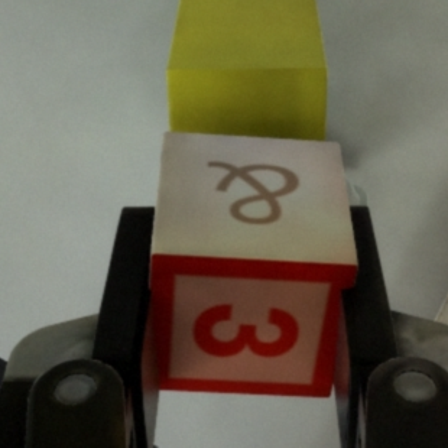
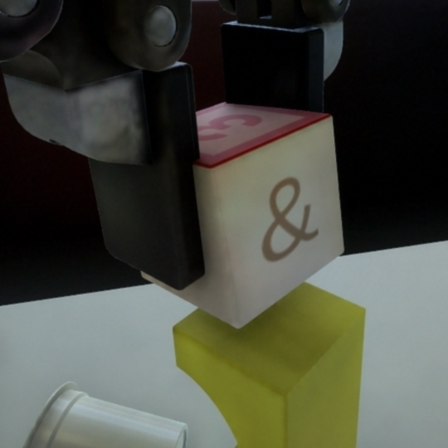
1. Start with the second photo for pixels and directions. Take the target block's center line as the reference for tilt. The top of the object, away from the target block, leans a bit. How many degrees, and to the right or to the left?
6° to the left
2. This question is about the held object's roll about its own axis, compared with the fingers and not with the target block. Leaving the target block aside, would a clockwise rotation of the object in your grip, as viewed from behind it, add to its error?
Yes
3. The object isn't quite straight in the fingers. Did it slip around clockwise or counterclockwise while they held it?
It slipped around clockwise, 5 degrees.
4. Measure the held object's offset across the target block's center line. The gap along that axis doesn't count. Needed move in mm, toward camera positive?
5.5 mm
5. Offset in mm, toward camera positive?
-5.5 mm
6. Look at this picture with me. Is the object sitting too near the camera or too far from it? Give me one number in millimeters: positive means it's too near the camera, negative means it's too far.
-5.5 mm
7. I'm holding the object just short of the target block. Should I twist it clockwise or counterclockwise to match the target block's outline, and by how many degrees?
Counterclockwise, 6 degrees.
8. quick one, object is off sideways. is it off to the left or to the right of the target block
to the left
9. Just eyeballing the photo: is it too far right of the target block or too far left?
It's too far left.
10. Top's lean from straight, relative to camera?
4° away from the camera.
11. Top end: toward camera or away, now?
away
